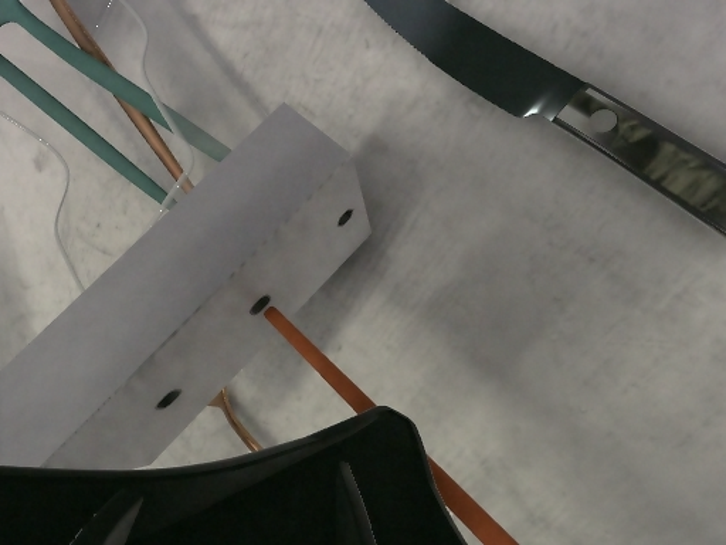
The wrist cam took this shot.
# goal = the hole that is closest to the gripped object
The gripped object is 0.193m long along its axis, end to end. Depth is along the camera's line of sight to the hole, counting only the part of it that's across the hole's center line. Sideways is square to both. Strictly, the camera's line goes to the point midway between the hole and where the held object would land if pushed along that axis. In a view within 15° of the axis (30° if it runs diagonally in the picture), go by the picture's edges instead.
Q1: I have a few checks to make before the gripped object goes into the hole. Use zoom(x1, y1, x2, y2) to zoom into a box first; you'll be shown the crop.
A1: zoom(210, 240, 360, 390)
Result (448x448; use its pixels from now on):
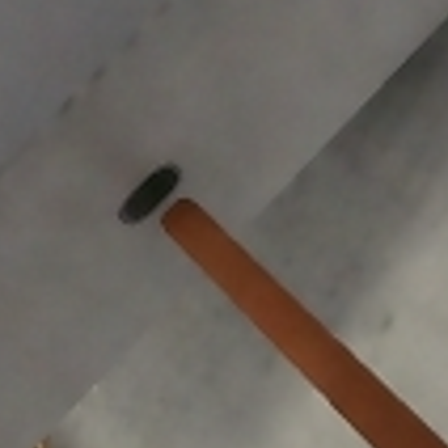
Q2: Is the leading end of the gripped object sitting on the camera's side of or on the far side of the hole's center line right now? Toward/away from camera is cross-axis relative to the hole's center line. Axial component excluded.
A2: Far side
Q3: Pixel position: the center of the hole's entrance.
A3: [150, 194]
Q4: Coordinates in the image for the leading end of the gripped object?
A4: [174, 210]
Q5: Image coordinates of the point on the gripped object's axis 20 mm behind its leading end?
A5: [295, 331]
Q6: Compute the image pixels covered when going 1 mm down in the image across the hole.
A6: 9.2
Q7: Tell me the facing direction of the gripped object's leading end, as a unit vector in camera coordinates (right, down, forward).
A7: [-0.72, -0.63, 0.29]
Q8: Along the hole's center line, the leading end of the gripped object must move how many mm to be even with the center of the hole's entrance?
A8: 2 mm
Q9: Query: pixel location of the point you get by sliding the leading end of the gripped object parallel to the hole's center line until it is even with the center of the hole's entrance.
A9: [161, 197]
